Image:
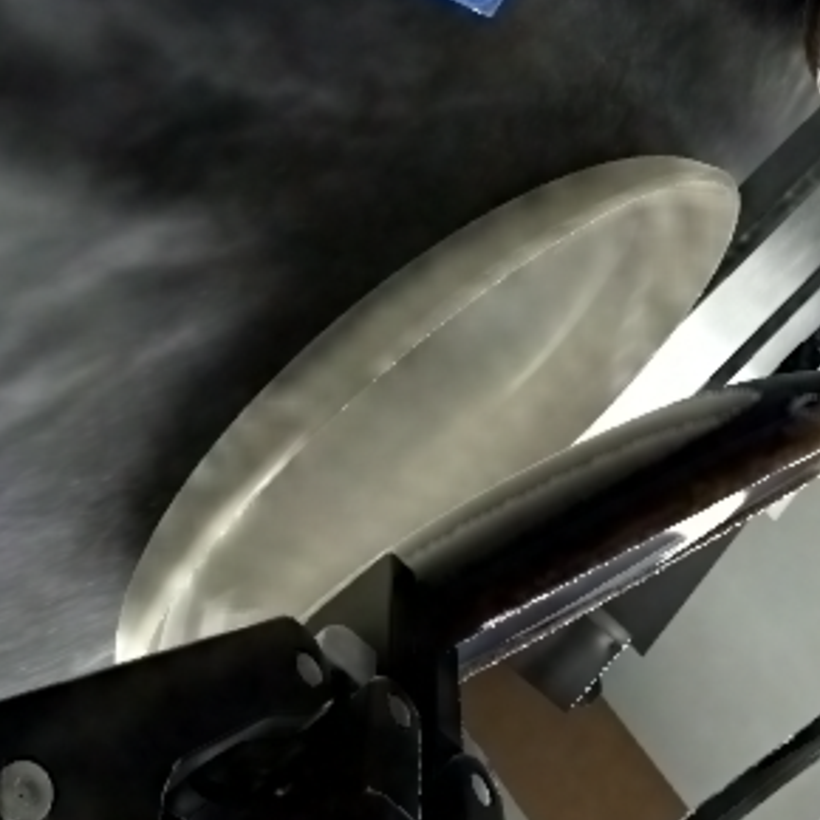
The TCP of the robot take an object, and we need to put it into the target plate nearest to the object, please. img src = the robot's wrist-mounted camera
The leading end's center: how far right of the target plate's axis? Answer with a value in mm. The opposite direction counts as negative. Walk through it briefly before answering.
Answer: Leading end at x=558, y=507, target plate at x=495, y=436
Gap along the axis ≈ 30.2 mm
Pushed straight in, it lands at x=498, y=433
Its miss has a component of 4.7 px right
Scale that way ≈ 3.28 px/mm
Offset = 4.7 / 3.28 = 1.4 mm
Answer: 1.4
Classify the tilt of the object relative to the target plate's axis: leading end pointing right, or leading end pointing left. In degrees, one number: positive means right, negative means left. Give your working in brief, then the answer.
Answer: Leading end at x=558, y=507
20 mm back along its center line: x=585, y=571
If it were straight, that would be at x=601, y=559
The difference has a component of 19.7 px left
At about 3.54 px/mm, that's 19.7 / 3.54 = 5.6 mm
Its back end leans asin(5.6 / 20) = 16° that way, so its leading end points right
Answer: 16
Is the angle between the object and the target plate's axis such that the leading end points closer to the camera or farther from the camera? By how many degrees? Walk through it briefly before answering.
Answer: If it were straight, the object would be seen about 82° from end-on
It's seen about 82° from end-on
Its back end leans 82 - 82 = 0°
Answer: 0 degrees
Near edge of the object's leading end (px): x=526, y=464
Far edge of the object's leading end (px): x=577, y=532
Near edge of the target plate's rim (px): x=418, y=344
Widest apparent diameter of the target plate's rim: 773 px
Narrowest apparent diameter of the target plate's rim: 180 px
